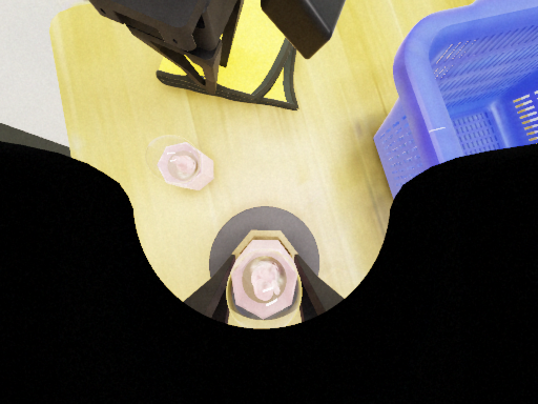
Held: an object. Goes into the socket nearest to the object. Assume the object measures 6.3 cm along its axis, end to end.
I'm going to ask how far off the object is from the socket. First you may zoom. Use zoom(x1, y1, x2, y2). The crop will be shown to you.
zoom(190, 210, 340, 360)
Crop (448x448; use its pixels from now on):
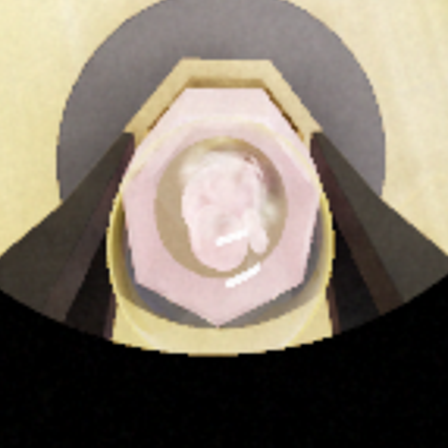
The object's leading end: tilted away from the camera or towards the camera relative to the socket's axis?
away
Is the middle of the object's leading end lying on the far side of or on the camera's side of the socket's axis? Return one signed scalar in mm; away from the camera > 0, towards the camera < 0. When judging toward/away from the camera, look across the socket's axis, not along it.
0.9
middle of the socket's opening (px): (223, 153)
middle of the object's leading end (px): (222, 171)
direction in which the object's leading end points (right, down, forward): [-0.03, 0.15, 0.99]
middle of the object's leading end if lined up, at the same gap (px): (225, 167)
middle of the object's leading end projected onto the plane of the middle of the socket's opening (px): (221, 156)
